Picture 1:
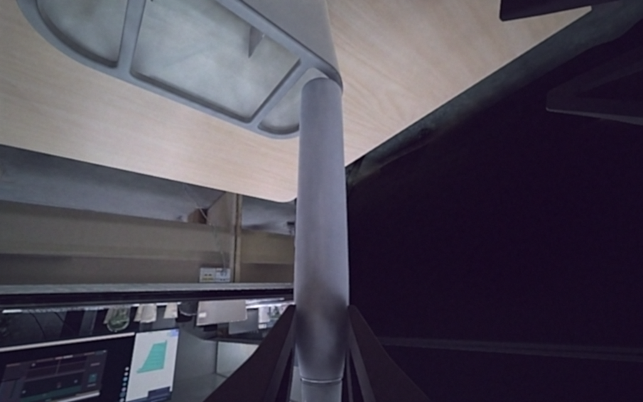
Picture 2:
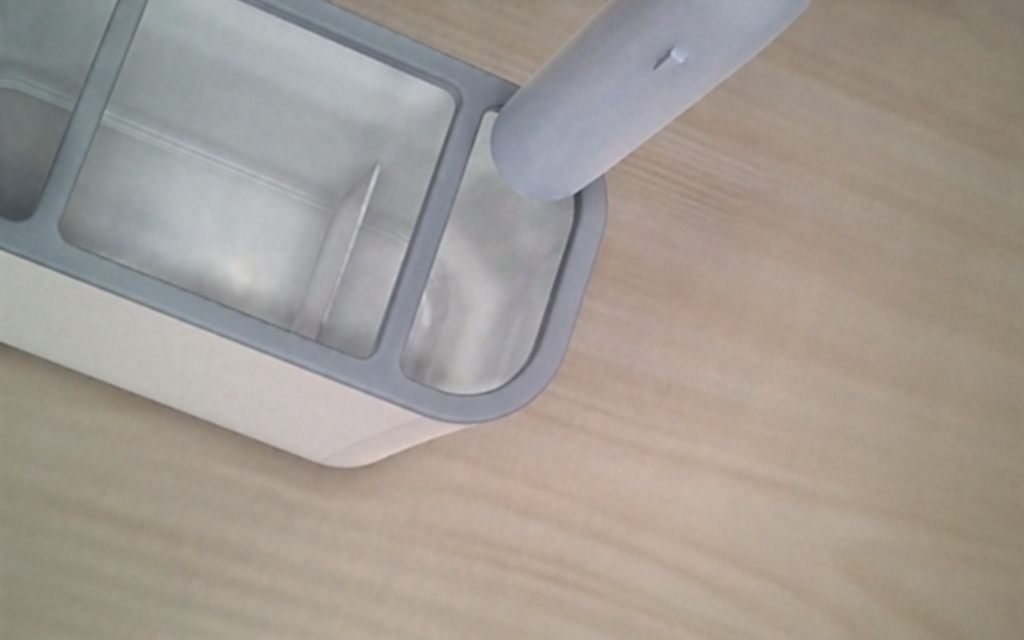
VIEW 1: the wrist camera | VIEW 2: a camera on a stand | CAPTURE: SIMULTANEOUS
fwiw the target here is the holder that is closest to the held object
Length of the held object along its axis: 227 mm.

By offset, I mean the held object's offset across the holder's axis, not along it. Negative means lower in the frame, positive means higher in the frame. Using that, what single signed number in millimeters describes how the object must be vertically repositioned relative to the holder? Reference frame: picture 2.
-24.1 mm
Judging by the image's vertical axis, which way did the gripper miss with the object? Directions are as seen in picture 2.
Up
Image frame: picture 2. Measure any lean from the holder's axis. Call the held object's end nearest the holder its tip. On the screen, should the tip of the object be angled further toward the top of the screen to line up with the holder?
No
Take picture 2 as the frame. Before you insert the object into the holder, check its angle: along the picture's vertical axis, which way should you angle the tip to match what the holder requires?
Down
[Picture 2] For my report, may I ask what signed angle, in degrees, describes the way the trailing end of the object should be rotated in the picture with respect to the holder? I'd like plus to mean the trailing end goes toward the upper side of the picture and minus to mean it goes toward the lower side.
+2°
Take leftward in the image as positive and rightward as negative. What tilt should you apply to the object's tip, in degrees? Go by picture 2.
5°
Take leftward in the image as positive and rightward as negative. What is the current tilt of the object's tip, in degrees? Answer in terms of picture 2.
-5°
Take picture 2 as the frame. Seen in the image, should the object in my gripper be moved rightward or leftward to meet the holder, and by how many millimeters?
Leftward, 7.2 mm
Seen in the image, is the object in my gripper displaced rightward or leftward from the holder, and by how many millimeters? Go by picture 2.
Rightward, 7.2 mm
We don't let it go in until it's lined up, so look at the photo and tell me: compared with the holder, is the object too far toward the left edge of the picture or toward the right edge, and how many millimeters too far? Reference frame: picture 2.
Toward the right edge, 7.2 mm
